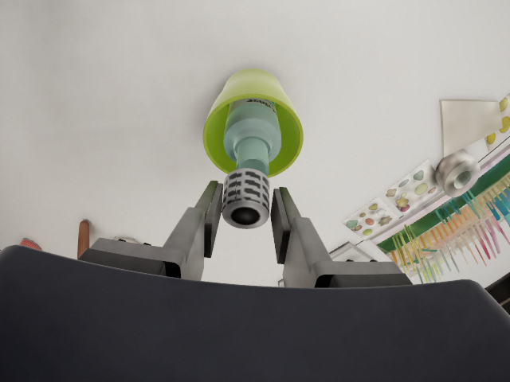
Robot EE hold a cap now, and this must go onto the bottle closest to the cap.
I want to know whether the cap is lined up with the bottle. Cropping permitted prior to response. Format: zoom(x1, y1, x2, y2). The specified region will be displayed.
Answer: zoom(170, 140, 280, 250)
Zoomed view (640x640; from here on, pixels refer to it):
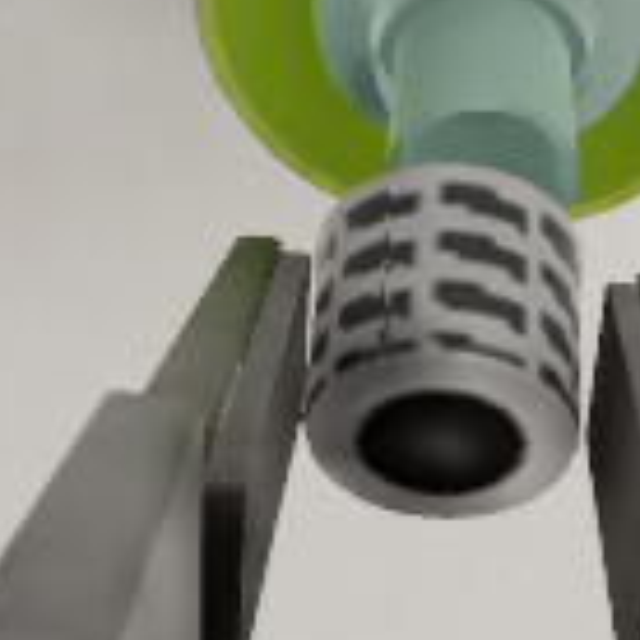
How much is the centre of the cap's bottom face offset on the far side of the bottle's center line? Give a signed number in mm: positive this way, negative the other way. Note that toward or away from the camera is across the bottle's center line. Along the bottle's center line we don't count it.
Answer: +4.7
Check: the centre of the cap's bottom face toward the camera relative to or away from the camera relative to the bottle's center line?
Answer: away
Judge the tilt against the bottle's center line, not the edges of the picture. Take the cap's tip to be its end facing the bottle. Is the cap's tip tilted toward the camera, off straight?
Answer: Yes.
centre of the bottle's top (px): [482, 178]
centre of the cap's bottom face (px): [449, 264]
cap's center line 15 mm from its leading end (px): [443, 377]
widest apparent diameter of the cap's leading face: 270 px
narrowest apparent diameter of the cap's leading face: 190 px
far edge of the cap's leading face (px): [449, 354]
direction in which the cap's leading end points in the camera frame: [0.02, -0.72, 0.69]
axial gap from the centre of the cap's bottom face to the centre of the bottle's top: 8.2 mm
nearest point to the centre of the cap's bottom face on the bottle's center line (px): [482, 228]
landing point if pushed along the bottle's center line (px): [451, 213]
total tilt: 5°
